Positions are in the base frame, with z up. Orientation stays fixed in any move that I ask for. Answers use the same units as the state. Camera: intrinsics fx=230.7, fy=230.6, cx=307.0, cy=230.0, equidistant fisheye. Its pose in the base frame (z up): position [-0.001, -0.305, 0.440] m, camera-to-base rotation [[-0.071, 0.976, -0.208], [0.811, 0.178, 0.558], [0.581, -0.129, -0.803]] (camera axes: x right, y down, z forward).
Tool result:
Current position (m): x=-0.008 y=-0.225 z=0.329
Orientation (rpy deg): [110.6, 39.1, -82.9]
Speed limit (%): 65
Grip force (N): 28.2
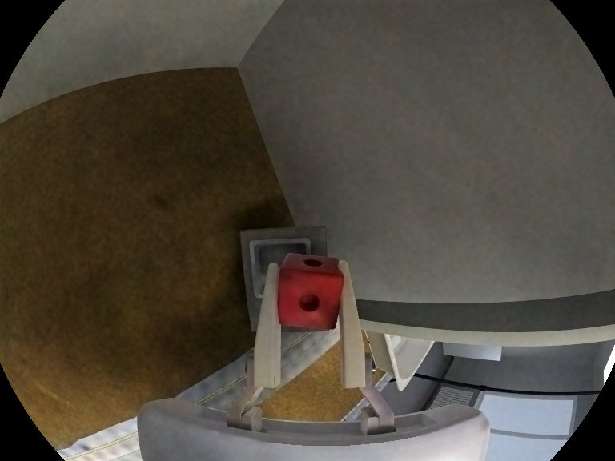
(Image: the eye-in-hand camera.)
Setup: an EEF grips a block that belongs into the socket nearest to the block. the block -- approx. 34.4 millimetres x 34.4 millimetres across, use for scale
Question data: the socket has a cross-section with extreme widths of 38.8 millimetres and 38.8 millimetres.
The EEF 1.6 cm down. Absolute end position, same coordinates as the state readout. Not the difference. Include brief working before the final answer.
Now at x=-0.008 y=-0.225 z=0.329
Move by x=0.000 y=0.000 z=-0.016
x: -0.008 + 0.000 = -0.008
y: -0.225 + 0.000 = -0.225
z: 0.329 - 0.016 = 0.313
Answer: x=-0.008 y=-0.225 z=0.313
